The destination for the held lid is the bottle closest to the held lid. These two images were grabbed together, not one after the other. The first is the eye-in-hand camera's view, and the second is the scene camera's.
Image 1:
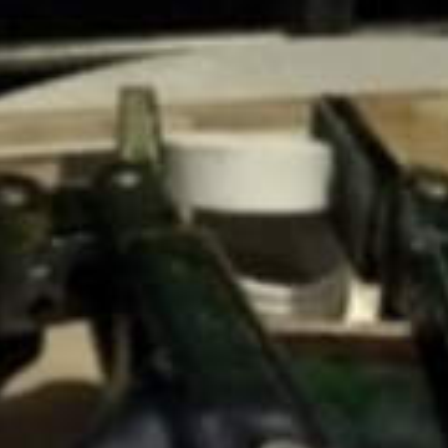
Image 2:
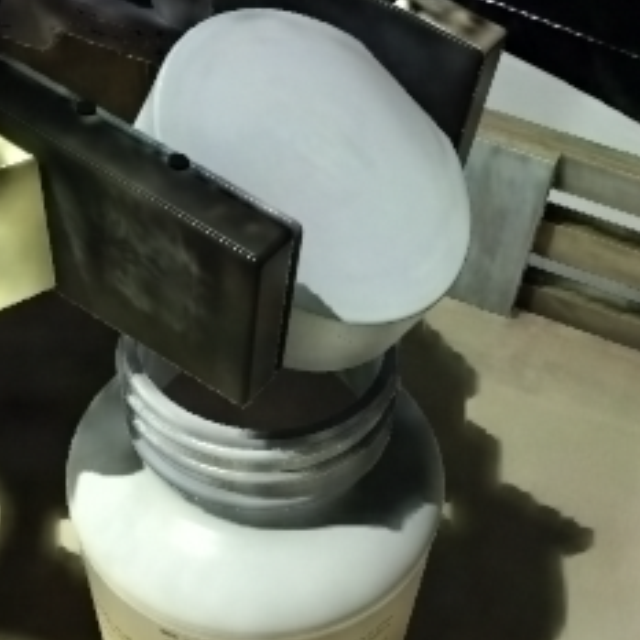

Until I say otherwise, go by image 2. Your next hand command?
Swing the held lid's top 22.7° to the left and 16.3° further from the camera, pivoting on its lower end. Shift the held lid 1.9 mm to the left and 8.5 mm nearer to the camera. Then push it straight on.
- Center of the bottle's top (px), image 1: x=268, y=232
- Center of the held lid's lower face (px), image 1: x=236, y=196
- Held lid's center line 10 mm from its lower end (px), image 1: x=236, y=147
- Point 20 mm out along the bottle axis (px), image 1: x=275, y=152
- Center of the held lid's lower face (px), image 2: x=283, y=220
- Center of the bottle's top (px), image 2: x=264, y=336
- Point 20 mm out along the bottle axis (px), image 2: x=267, y=200
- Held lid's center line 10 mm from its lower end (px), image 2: x=320, y=170
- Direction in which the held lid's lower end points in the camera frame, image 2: [-0.46, 0.26, 0.85]
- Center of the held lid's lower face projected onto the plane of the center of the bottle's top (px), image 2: x=280, y=292
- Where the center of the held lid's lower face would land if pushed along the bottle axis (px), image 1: x=233, y=241

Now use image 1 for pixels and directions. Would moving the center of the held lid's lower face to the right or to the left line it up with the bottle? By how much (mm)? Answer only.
Right, 7.2 mm

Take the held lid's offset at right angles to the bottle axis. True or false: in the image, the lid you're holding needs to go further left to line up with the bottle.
False
